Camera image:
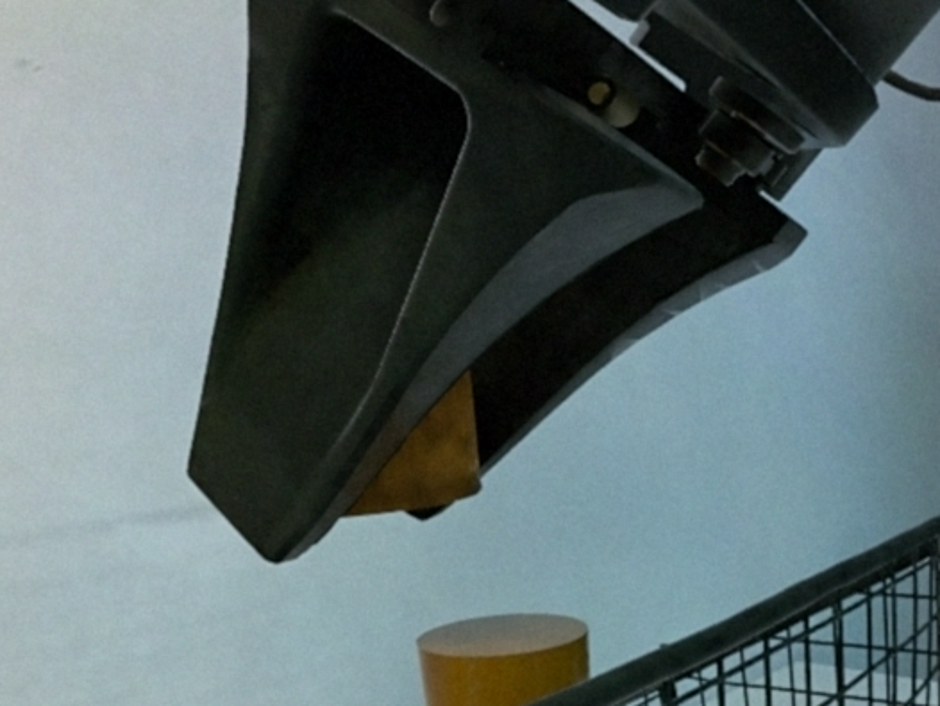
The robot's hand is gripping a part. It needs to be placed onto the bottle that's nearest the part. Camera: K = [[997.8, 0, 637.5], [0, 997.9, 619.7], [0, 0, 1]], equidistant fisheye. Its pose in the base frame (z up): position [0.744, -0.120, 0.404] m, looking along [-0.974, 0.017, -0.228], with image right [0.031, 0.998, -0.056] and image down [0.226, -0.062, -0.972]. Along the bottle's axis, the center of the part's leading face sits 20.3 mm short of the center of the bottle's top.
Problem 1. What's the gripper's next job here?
Move the part 16.3 mm right and 4.2 mm to the near side. Then slide it straight on.
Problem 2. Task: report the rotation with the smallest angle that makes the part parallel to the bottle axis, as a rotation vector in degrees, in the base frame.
[0, -1, 0]
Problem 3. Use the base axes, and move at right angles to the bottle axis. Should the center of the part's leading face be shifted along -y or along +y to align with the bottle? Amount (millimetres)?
+y, 16.8 mm
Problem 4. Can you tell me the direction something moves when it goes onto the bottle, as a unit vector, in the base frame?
[0.00, 0.00, -1.00]
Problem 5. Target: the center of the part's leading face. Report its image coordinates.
(377, 501)
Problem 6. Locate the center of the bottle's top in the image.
(502, 633)
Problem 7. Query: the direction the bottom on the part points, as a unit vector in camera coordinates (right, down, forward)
[0.06, 0.97, 0.25]
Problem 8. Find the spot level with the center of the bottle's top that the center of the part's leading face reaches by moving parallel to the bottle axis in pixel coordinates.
(391, 638)
